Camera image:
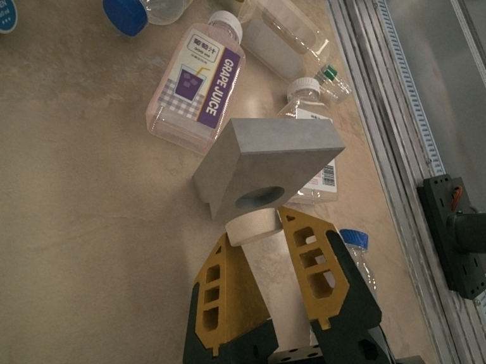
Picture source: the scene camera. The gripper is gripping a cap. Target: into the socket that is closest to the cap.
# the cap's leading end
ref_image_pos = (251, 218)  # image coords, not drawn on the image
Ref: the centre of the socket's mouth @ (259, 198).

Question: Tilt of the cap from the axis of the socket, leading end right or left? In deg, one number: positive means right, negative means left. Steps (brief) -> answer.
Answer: Leading end at (251, 218)
10 mm back along its center line: (256, 232)
If it were straight, that would be at (255, 232)
The difference has a component of 0.6 px right
At about 1.54 px/mm, that's 0.6 / 1.54 = 0.4 mm
Its rear end leans asin(0.4 / 10) = 2° that way, so its leading end points left
So: -2

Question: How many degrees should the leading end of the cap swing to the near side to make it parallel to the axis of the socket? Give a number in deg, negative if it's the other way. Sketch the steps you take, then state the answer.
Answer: If it were straight, the cap would be seen about 75° from end-on
It's seen about 79° from end-on
Its rear end leans 79 - 75 = 4° to the far side, so its leading end points to the near side
So: -4

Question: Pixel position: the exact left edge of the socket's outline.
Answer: (235, 205)

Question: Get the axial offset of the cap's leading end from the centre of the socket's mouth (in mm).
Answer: 12.3 mm

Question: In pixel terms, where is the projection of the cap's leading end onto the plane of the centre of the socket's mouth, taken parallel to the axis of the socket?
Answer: (246, 201)

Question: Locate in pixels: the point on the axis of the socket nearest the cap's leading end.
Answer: (265, 215)
